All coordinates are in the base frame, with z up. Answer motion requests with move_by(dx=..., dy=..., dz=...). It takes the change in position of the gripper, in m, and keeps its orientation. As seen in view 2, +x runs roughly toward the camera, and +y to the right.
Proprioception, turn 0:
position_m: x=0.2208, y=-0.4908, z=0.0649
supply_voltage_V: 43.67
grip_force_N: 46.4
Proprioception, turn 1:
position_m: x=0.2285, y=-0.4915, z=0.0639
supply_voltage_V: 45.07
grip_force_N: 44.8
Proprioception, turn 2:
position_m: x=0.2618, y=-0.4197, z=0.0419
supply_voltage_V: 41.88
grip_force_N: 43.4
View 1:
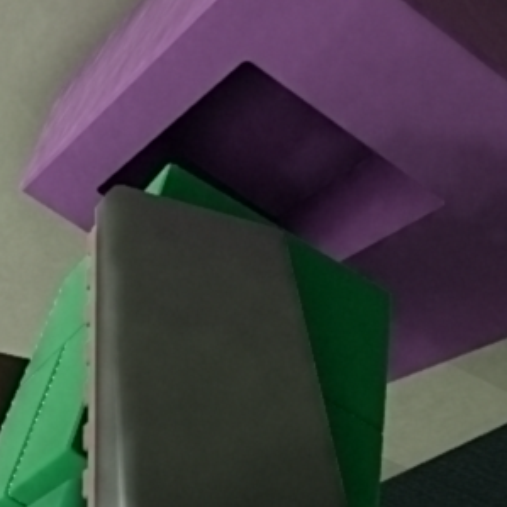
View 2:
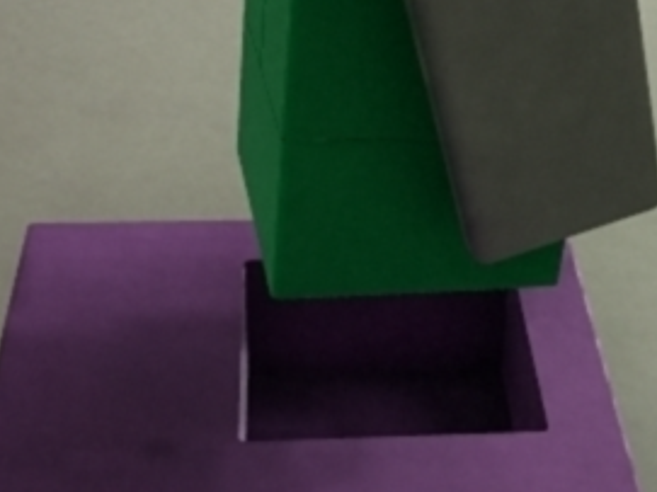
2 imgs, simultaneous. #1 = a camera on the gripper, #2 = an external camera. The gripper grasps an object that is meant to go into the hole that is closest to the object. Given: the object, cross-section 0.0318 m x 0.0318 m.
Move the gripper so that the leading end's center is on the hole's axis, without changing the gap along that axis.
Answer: move_by(dx=0.0064, dy=-0.0005, dz=0.0000)
